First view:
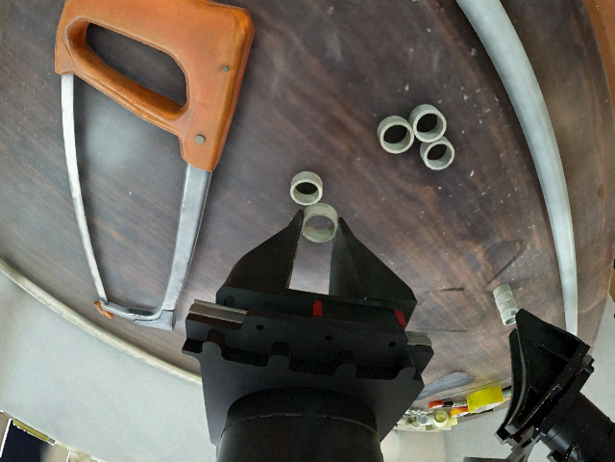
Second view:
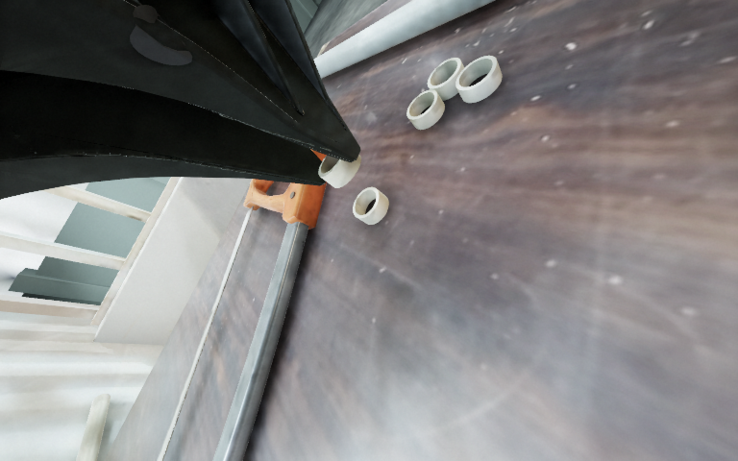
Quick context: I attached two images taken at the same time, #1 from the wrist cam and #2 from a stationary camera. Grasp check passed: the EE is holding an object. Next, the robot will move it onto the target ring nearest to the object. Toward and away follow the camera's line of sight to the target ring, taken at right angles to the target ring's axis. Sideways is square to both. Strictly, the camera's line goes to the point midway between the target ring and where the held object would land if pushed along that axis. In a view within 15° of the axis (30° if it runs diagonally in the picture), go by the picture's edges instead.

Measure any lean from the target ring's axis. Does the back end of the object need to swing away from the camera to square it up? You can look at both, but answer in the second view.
No
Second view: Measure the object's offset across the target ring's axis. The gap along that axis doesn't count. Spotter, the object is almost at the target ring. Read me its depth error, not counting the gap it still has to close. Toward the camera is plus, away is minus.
+4.7 mm
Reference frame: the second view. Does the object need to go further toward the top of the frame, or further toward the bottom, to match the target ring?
Further toward the bottom
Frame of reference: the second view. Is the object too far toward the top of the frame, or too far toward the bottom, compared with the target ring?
Too far toward the top
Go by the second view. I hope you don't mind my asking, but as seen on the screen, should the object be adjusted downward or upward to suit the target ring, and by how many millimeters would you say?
Downward, 8.0 mm
